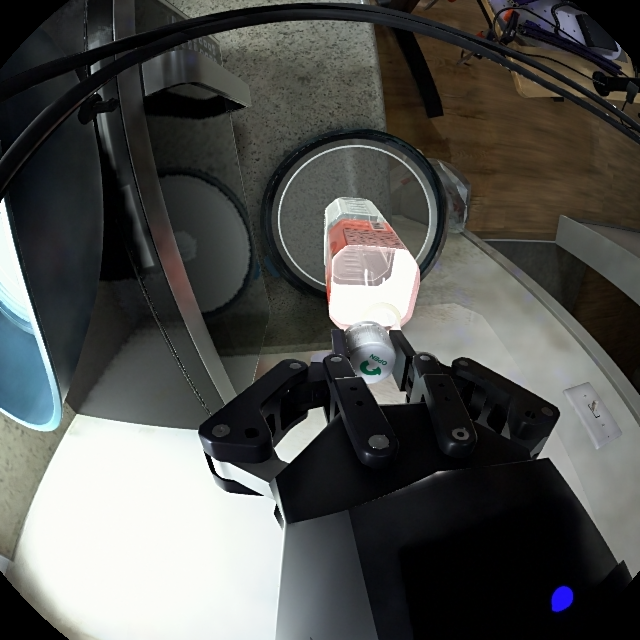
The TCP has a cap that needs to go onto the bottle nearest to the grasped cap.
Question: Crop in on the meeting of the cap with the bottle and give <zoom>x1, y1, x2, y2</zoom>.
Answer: <zoom>300, 270, 440, 410</zoom>
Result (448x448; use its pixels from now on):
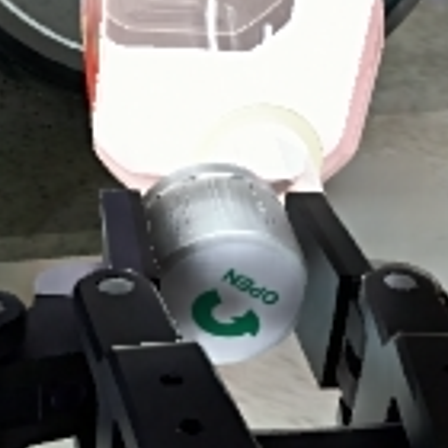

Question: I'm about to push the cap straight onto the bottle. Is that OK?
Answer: No. Swing the cap's back end 2.7° left and 5.9° to the far side, pivoting on its leading end. Shift the cap 14.5 mm right and 15.3 mm to the far side. Then guide it straight on.

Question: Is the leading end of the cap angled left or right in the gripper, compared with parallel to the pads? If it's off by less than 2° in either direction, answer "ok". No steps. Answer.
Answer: ok

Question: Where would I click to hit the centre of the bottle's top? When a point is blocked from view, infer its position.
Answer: [274, 220]

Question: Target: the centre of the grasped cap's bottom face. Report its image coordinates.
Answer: [205, 231]

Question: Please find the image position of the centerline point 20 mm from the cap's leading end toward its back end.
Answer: [221, 293]

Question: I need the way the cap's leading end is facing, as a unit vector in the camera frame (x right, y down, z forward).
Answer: [0.00, -0.48, 0.88]

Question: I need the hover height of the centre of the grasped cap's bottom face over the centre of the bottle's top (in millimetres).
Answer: 16.3 mm

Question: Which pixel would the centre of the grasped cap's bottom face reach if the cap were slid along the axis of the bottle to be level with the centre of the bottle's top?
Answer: [196, 181]

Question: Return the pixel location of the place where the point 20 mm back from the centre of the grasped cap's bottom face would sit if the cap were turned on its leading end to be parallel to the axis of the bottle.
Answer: [217, 302]

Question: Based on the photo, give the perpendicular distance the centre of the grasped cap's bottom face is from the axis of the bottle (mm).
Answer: 21.1 mm
